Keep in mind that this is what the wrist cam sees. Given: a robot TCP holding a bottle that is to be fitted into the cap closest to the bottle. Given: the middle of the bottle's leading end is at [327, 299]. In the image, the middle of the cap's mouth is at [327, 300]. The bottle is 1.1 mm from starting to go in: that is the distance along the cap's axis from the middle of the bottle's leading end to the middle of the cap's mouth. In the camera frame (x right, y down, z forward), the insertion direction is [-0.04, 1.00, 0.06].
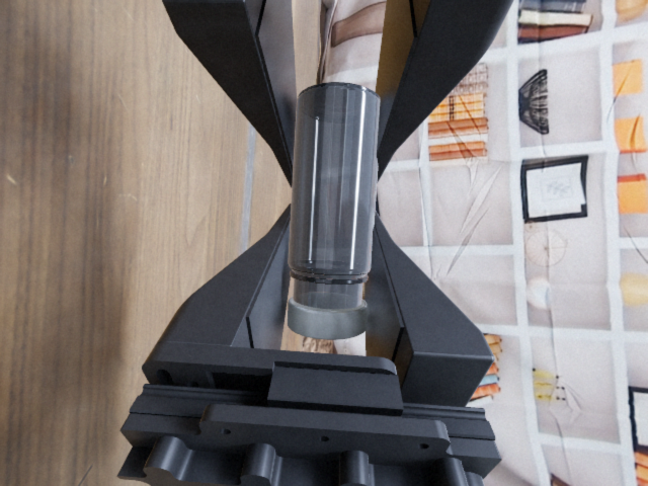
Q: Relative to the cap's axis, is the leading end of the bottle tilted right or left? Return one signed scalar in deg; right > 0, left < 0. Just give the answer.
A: -1.1

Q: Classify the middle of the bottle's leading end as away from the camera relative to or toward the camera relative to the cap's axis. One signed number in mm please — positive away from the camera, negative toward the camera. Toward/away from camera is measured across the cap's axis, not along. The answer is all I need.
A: -1.9

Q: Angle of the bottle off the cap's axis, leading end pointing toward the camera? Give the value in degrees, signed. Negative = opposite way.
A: 0.6
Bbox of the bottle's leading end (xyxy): [293, 291, 361, 309]
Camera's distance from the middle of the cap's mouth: 13.1 cm
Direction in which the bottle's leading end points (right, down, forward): [-0.06, 1.00, 0.05]
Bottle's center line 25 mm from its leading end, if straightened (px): [329, 243]
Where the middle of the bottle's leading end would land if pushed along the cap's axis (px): [327, 301]
